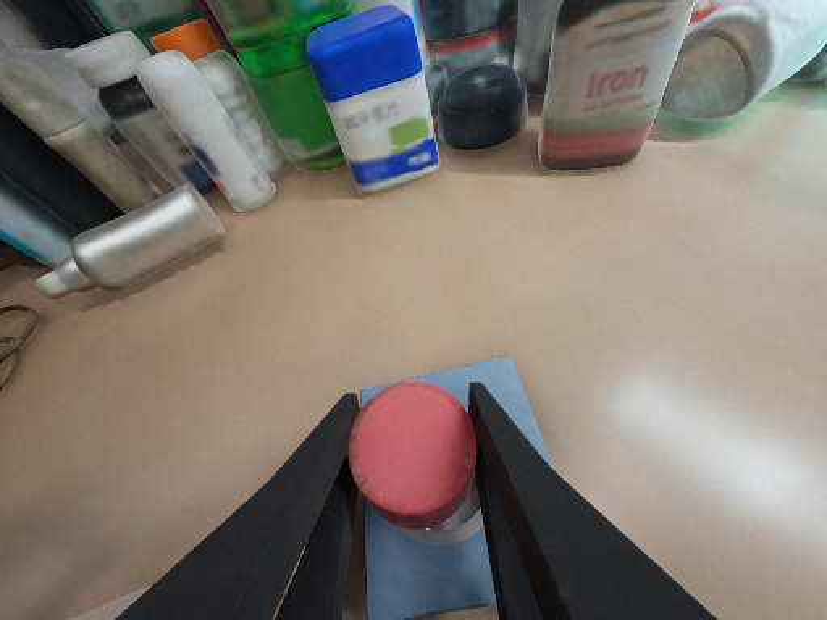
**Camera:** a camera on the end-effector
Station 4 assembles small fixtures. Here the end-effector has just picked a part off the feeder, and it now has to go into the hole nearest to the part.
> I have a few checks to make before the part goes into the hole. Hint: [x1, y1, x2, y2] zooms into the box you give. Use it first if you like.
[290, 370, 540, 620]
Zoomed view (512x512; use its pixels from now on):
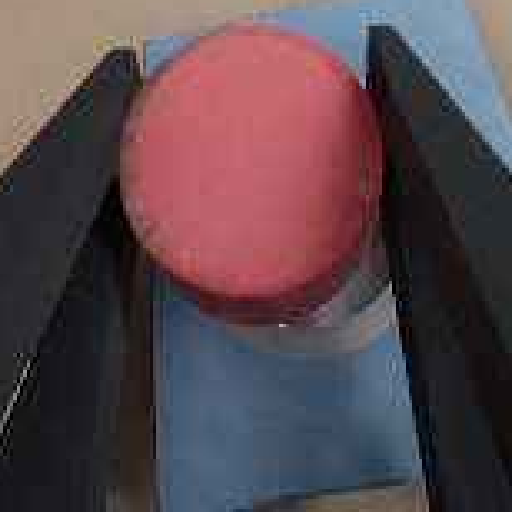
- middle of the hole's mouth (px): (300, 197)
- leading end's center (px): (258, 184)
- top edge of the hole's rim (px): (296, 89)
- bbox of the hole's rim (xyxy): [196, 90, 412, 329]
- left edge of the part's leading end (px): (142, 184)
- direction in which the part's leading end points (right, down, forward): [0.08, 0.66, 0.75]
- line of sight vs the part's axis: 15.9 deg

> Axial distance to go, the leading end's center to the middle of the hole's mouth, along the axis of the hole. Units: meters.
Hard to tell from nearly end-on: about 0.009 to 0.021 m. A look from the side would help.
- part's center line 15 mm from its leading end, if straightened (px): (230, 157)
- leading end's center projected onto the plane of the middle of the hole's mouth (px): (280, 205)

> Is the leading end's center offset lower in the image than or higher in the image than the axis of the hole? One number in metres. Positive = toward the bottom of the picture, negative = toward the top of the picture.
0.001

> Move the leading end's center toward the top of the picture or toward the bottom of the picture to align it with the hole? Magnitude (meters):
up, 0.001 m

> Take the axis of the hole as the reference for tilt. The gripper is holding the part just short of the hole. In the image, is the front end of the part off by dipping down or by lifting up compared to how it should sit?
down

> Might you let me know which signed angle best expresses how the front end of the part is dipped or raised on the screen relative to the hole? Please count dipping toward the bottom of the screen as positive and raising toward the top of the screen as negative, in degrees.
+4.2°

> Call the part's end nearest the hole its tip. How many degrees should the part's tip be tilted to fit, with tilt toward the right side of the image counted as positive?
8.7°
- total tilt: 9.7 deg
